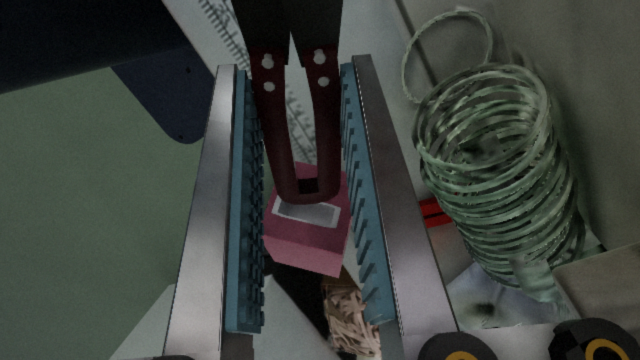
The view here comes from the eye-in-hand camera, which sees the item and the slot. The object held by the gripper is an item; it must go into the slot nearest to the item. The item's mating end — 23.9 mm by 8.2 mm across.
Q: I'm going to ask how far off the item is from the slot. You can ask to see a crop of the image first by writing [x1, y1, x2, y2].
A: [190, 0, 450, 260]
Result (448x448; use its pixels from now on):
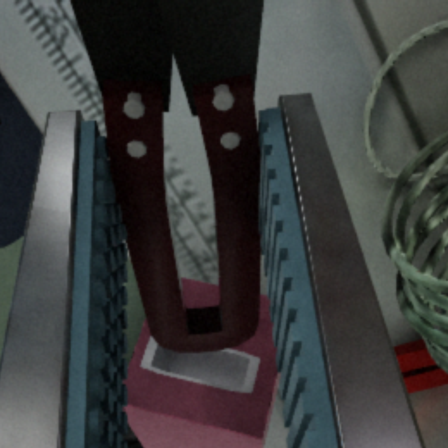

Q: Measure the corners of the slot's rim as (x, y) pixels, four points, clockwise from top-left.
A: (160, 336), (250, 357), (242, 389), (149, 367)

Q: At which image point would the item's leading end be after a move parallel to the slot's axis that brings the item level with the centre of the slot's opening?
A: (209, 363)

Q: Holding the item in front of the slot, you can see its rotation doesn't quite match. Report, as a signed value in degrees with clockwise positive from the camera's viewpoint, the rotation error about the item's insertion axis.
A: -20.4 degrees

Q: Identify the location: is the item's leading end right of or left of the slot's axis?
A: Right

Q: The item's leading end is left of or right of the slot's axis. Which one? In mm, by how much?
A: Right, 2.4 mm

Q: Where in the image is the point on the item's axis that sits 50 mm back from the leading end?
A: (188, 178)

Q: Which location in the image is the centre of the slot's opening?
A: (200, 362)

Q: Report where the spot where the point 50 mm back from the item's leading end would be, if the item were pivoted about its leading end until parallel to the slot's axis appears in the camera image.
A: (190, 209)

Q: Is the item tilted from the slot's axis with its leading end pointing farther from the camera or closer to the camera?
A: Closer

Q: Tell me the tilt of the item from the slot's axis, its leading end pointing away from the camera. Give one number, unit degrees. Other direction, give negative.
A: -7.6

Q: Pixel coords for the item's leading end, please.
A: (206, 338)

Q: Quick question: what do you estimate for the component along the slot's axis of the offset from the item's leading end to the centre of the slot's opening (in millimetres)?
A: 15.8 mm

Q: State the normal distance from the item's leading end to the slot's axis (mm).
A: 2.5 mm
